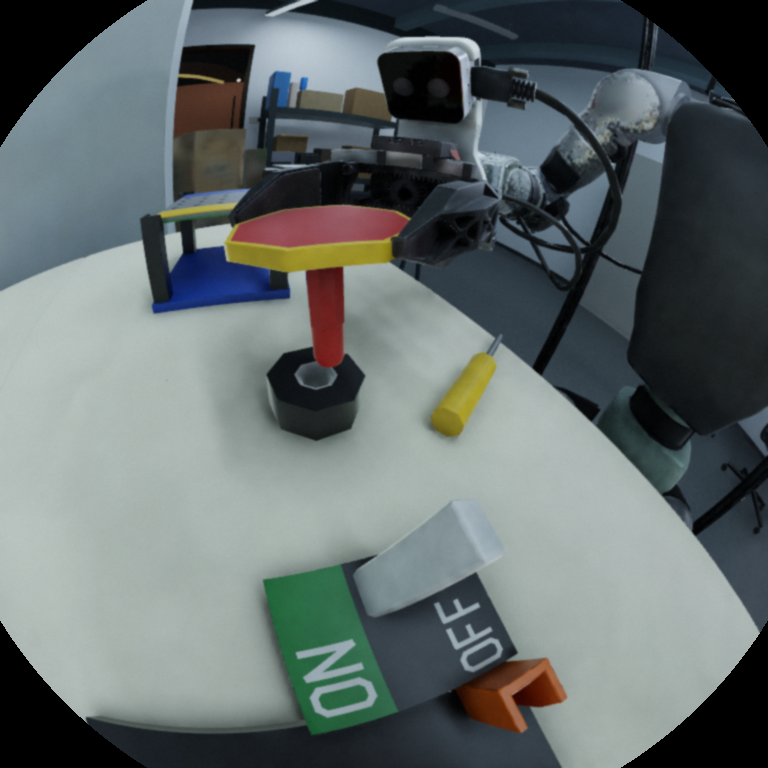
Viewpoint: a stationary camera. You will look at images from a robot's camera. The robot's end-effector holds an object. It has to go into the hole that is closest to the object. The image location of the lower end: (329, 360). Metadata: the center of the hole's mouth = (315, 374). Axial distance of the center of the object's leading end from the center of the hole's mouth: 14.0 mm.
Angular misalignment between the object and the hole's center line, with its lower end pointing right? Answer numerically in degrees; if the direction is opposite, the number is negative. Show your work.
Lower end at (329, 360)
50 mm back along its center line: (323, 245)
If it were straight, that would be at (339, 245)
The difference has a component of 16.3 px left
At about 2.91 px/mm, that's 16.3 / 2.91 = 5.6 mm
Its rear end leans asin(5.6 / 50) = 6° that way, so its lower end points right
So: +6
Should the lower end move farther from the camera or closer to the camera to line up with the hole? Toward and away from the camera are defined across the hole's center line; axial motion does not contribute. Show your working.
Lower end at (329, 360), hole at (315, 374)
Gap along the axis ≈ 14.0 mm
Pushed straight in, it lands at (328, 384)
Its miss has a component of 9.1 px closer to the camera
Scale that way ≈ 1.42 px/mm
Offset = 9.1 / 1.42 = 6.4 mm
So: farther
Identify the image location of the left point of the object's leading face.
(315, 360)
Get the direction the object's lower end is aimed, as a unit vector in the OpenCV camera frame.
[-0.05, 0.74, 0.67]
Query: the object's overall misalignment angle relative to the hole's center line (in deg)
6 degrees
